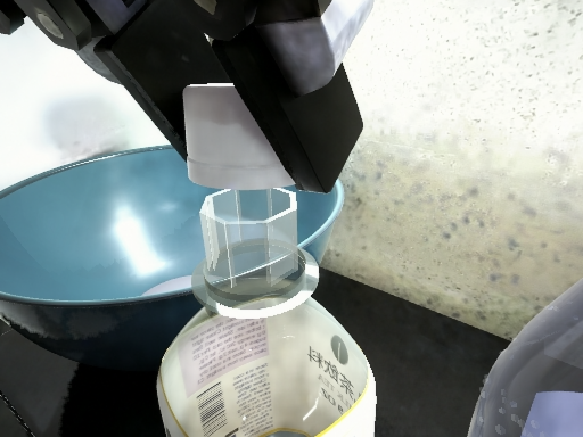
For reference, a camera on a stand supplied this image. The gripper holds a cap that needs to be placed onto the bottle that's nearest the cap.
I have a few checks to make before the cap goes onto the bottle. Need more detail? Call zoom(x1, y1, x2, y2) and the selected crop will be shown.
zoom(170, 80, 380, 290)
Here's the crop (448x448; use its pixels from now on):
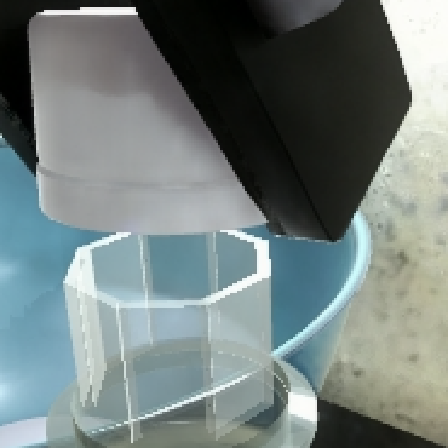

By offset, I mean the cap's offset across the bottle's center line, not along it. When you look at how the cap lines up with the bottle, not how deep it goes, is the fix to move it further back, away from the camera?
No

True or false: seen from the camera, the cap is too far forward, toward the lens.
False

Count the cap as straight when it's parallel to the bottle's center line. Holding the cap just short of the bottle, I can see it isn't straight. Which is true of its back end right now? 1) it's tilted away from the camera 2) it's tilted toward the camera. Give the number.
1

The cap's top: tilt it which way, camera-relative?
Toward the camera.

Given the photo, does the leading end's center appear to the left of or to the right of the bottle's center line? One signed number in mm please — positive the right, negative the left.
1.2

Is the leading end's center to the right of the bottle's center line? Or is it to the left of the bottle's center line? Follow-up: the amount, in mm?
right, 1.2 mm

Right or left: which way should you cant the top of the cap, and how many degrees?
Left, 2 degrees

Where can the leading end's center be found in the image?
(176, 200)

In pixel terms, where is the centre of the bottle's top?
(169, 260)

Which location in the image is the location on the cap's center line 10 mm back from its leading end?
(172, 108)

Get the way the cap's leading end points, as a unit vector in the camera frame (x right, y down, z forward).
[0.01, 0.94, 0.34]

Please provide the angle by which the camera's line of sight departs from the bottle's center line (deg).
66 degrees

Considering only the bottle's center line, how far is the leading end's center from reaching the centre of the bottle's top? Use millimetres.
6.5 mm

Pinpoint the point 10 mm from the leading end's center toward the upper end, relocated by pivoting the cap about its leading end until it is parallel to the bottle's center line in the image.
(169, 110)

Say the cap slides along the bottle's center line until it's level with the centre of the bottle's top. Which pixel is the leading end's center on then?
(180, 254)
